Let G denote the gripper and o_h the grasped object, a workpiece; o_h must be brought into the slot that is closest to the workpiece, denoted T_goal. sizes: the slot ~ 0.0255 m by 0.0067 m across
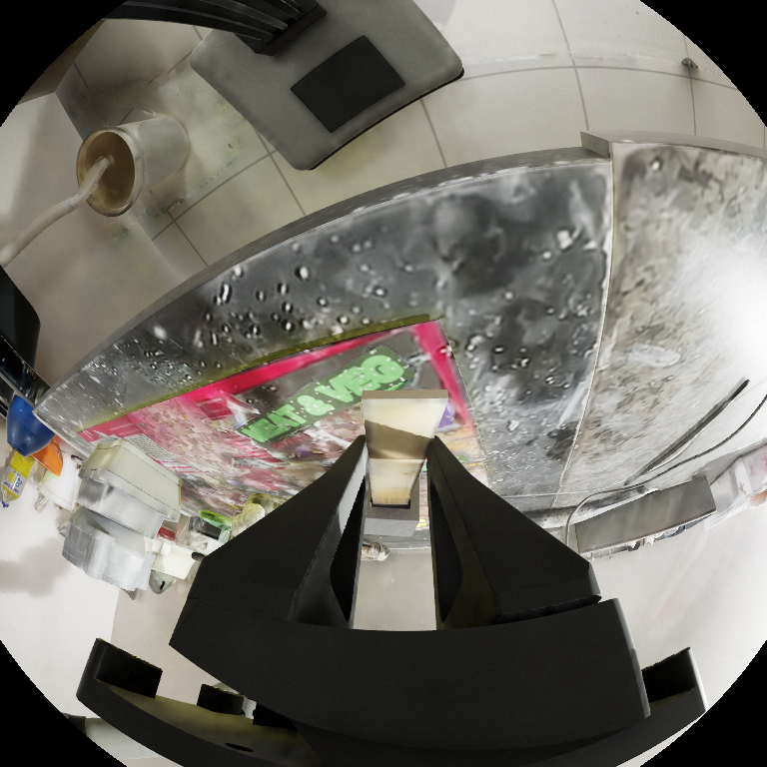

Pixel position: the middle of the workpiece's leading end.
(390, 501)

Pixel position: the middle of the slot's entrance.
(390, 503)

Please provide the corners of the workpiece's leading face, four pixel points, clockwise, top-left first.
(372, 499), (407, 499), (407, 504), (372, 504)

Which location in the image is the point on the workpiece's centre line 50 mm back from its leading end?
(392, 480)

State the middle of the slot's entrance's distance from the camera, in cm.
20.6 cm

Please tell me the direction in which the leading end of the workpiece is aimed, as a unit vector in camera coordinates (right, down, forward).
[0.00, 0.55, 0.84]

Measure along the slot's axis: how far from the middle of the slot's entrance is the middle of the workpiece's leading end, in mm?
2.5 mm

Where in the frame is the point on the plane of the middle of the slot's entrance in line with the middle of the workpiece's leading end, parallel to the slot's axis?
(389, 503)

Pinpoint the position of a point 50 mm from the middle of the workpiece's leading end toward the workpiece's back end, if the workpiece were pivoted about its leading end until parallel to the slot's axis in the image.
(394, 470)

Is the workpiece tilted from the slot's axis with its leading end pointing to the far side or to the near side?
Far side

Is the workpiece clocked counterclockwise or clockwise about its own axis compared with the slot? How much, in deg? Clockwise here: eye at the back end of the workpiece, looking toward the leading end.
Counterclockwise, 3 deg

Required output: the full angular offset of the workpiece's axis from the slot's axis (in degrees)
6 deg
